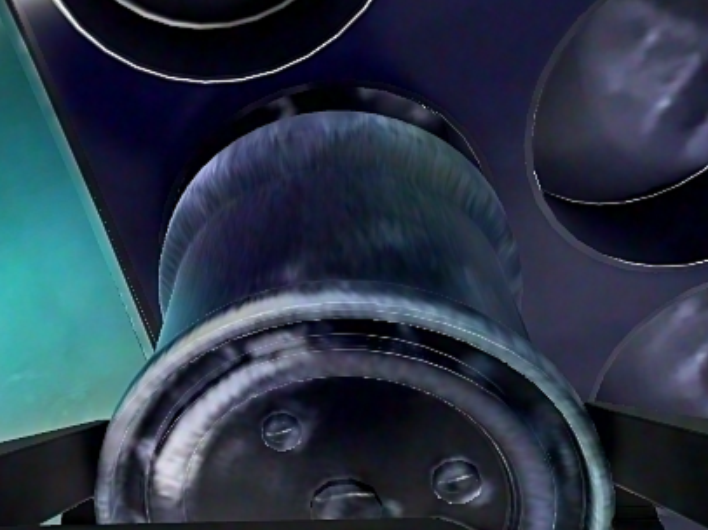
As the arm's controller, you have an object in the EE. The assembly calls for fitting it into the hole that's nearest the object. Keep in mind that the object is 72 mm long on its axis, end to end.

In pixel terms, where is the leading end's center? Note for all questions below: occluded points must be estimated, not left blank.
[335, 269]

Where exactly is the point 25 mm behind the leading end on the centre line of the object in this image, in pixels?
[338, 337]

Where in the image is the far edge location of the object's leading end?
[380, 404]

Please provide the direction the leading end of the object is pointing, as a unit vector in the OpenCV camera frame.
[0.10, -0.43, 0.90]

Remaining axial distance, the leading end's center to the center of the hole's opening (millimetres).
21 mm

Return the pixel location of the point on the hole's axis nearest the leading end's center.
[344, 283]

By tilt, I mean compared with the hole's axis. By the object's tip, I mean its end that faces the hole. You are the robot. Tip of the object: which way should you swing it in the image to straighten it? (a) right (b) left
b

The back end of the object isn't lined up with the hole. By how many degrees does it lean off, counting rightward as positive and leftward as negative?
-8°

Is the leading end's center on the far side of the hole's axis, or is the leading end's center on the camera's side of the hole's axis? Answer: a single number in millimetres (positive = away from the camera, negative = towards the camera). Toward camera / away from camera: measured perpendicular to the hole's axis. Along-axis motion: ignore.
-4
